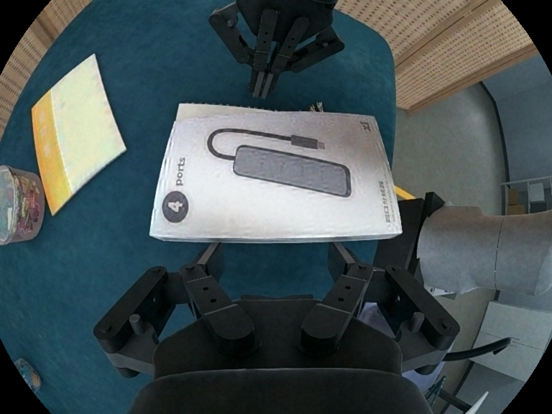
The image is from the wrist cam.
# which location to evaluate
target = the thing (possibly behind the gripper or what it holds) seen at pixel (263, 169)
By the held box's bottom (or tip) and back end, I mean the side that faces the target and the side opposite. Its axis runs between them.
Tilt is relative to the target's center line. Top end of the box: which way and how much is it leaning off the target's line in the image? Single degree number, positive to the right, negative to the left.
-14.9°

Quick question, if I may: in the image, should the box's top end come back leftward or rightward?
It should come back 14.9° rightward.

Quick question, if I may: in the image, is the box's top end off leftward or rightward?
It is off 14.9° leftward.

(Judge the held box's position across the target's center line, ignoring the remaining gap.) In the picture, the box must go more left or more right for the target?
More left

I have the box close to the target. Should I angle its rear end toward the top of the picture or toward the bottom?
Bottom

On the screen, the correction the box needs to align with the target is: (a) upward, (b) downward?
(a) upward
